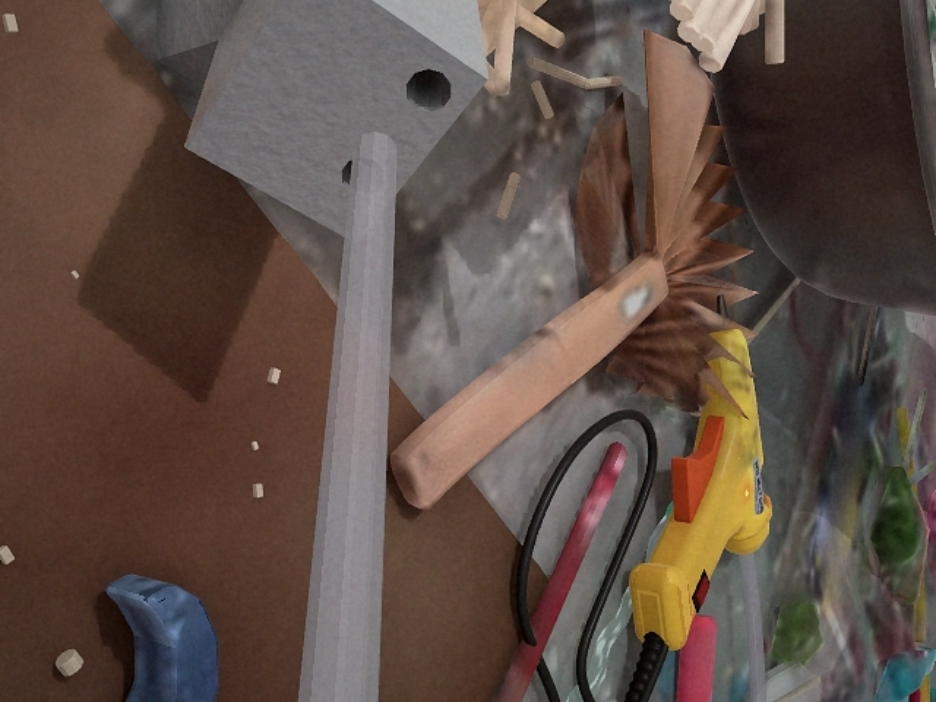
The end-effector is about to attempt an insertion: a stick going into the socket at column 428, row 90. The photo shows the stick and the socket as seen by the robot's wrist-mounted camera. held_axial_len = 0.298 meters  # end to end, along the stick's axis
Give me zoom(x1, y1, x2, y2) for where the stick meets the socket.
zoom(240, 0, 530, 290)
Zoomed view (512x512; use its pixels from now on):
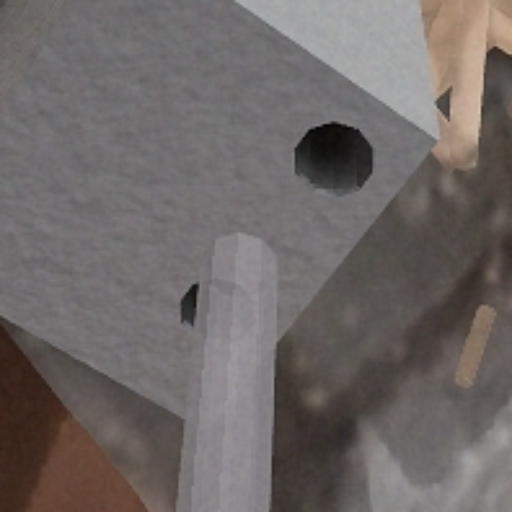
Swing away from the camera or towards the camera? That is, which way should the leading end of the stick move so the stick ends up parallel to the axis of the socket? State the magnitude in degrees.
0°
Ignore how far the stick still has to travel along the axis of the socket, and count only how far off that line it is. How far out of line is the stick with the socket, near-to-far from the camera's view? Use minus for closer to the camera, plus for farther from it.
+2.8 mm
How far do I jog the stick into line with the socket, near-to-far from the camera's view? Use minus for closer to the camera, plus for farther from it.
-2.8 mm
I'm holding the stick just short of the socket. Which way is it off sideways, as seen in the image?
Left.
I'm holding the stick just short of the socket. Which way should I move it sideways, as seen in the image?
Right.
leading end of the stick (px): (239, 265)
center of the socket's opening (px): (334, 160)
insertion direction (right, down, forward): [-0.05, -0.65, 0.76]
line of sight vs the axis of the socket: 26°
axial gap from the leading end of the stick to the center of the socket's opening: 15.6 mm
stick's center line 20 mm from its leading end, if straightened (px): (235, 386)
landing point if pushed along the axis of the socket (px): (242, 186)
